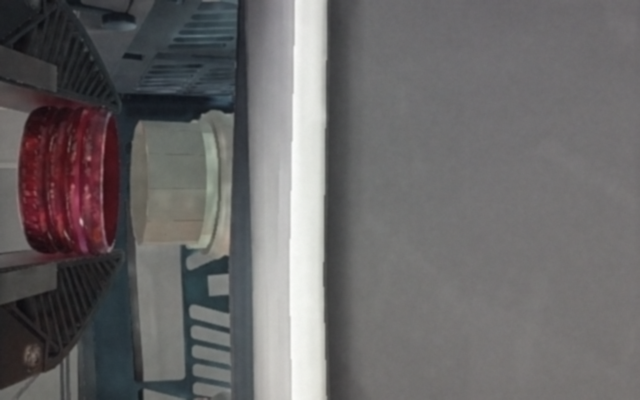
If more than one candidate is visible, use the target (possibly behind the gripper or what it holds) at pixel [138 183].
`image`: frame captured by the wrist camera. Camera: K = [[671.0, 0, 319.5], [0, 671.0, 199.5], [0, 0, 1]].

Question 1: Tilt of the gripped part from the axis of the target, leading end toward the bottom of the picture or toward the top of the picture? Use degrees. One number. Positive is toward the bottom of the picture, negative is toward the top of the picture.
0

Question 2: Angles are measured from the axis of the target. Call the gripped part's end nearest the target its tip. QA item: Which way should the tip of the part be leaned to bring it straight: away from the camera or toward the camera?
The tip should be leaned 13° away from the camera.

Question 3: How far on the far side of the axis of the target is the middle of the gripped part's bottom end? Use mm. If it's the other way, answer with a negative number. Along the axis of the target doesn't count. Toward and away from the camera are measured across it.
-0.2

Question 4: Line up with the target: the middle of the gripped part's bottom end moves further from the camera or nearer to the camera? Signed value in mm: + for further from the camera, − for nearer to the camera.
0.2
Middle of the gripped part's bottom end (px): (112, 181)
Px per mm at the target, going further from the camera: 0.6
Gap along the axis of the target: 6.6 mm
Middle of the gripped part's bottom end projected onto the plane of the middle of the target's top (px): (138, 181)
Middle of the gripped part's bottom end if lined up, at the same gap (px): (112, 183)
